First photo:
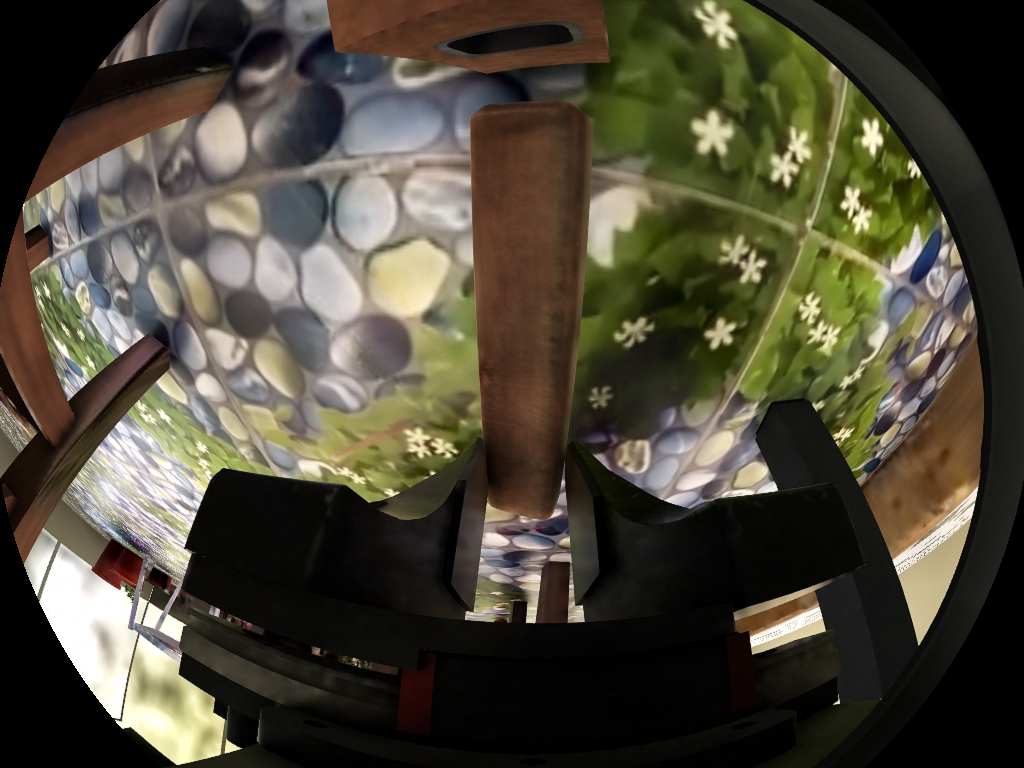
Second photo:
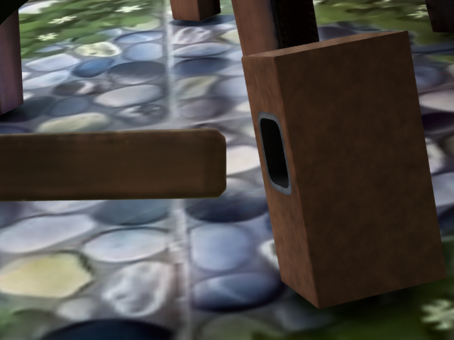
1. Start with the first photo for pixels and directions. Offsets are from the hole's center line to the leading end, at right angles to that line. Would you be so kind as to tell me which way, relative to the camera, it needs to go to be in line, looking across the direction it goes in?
Away from the camera
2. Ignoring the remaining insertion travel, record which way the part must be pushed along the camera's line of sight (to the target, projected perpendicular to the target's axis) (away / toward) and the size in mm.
Away, 1.6 mm
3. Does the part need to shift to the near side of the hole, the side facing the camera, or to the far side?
far
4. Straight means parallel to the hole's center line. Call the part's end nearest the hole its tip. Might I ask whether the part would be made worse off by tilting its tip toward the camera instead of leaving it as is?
No
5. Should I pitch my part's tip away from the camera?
No.
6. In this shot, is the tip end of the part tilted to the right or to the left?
It's tilted to the right.
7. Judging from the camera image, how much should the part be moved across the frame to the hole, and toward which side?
3.2 mm toward the left
